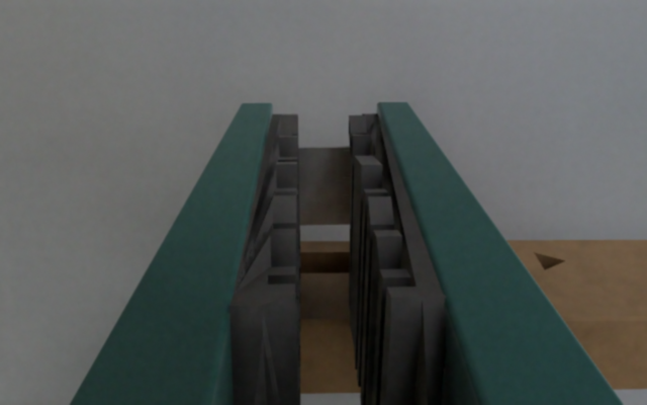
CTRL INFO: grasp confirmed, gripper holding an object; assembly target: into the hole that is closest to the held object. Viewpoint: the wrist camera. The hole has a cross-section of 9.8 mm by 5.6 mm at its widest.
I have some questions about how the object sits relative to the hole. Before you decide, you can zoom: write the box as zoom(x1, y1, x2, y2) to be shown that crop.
zoom(180, 60, 430, 310)
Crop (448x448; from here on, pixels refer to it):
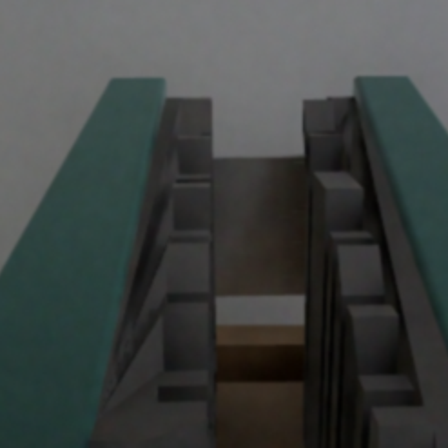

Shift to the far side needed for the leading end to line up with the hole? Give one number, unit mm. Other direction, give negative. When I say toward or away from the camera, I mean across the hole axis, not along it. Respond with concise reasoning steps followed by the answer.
Leading end at (253, 278), hole at (254, 363)
Gap along the axis ≈ 7.1 mm
Pushed straight in, it lands at (253, 348)
Its miss has a component of 14.8 px to the far side
Scale that way ≈ 6.48 px/mm
Offset = 14.8 / 6.48 = 2.3 mm
Final answer: -2.3

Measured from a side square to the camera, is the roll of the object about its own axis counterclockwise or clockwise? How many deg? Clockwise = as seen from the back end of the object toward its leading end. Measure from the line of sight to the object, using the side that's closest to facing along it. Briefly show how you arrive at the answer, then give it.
Across its leading end, its midline runs from (201, 279) to (306, 277)
Square to the camera, that would run from (201, 278) to (306, 278)
So it's rolled about 2° counterclockwise
Final answer: 2° counterclockwise

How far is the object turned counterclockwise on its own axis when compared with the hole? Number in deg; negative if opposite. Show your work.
Across its leading end, its midline runs from (201, 279) to (306, 277)
Matched to the hole, that would run from (201, 278) to (306, 277)
So it's rolled about 0°
Final answer: 0

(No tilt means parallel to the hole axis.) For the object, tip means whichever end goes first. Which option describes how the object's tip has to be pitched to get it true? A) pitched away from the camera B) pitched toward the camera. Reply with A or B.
B
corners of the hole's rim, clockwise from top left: (197, 345), (309, 344), (313, 381), (196, 382)
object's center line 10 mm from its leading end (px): (254, 179)
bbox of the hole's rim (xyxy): [196, 344, 313, 382]
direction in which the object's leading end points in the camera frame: [0.00, 0.79, 0.61]
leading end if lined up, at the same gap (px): (255, 291)
